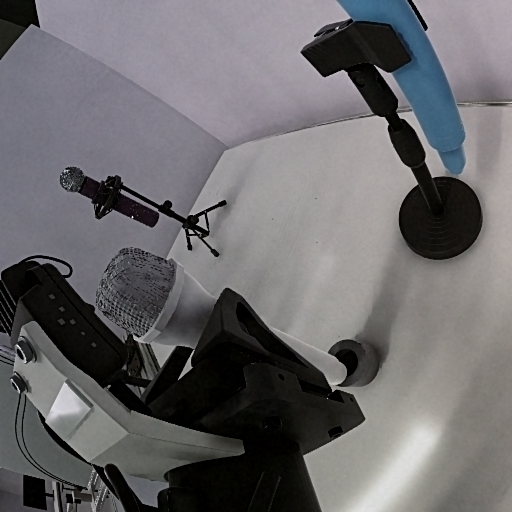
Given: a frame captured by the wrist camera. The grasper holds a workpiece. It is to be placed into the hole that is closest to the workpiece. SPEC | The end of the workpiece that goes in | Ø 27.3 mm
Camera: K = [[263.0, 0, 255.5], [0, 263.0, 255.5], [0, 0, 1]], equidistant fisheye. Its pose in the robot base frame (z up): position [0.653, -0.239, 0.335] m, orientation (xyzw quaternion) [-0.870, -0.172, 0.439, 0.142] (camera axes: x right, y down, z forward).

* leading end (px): (337, 373)
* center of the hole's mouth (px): (344, 362)
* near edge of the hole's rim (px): (357, 364)
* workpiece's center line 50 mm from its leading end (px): (311, 365)
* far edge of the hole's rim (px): (332, 361)
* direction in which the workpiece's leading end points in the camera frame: [0.69, 0.48, 0.54]
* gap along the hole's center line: 4 mm
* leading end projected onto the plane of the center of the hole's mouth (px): (339, 373)
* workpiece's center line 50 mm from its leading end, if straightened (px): (310, 370)
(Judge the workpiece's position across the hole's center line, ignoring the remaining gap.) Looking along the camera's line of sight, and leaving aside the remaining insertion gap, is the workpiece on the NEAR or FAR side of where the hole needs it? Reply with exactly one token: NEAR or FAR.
FAR
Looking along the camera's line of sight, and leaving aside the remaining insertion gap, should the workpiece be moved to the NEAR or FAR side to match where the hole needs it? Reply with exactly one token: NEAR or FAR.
NEAR
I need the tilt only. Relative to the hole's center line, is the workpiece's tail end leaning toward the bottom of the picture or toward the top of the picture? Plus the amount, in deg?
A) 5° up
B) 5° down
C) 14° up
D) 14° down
A
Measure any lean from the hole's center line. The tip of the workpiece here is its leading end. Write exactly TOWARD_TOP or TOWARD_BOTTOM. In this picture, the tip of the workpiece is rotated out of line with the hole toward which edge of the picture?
TOWARD_BOTTOM
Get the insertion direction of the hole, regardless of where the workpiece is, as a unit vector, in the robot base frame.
[0.00, 0.00, -1.00]
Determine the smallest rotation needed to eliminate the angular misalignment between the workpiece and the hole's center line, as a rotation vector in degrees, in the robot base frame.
[5, 2, 0]
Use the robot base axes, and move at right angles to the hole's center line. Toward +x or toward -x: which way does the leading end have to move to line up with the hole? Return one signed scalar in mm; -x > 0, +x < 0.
0
